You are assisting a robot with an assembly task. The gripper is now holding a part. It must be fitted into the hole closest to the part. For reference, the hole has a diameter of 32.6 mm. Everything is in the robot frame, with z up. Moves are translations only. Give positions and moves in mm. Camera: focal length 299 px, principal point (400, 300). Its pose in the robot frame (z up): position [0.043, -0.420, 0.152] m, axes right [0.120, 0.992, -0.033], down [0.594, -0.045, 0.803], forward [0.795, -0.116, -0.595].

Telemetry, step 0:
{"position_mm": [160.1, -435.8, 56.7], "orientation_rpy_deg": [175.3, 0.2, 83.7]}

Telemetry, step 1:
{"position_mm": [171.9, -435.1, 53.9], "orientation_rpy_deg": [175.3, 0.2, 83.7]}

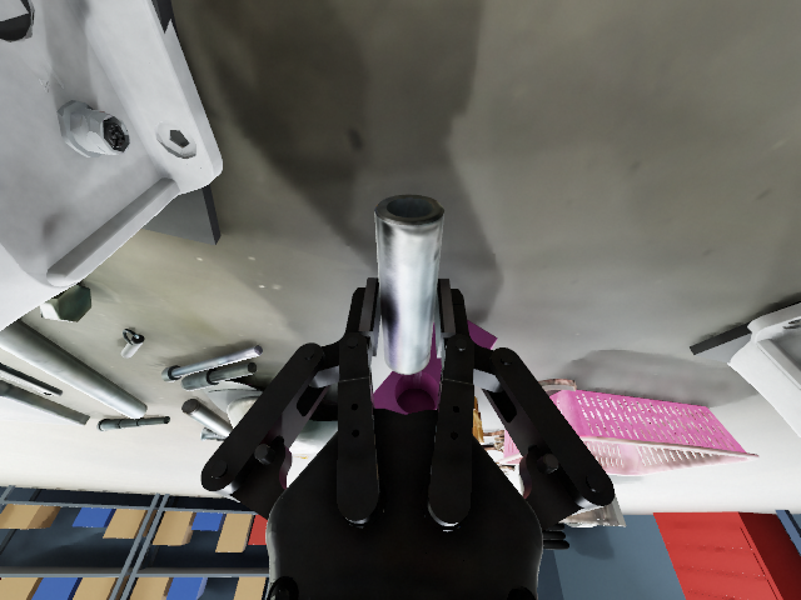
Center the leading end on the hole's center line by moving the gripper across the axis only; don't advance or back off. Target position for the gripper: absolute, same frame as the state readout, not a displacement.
[172.9, -426.6, 65.7]
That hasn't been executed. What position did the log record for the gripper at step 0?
[160.1, -435.8, 56.7]
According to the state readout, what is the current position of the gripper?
[171.9, -435.1, 53.9]
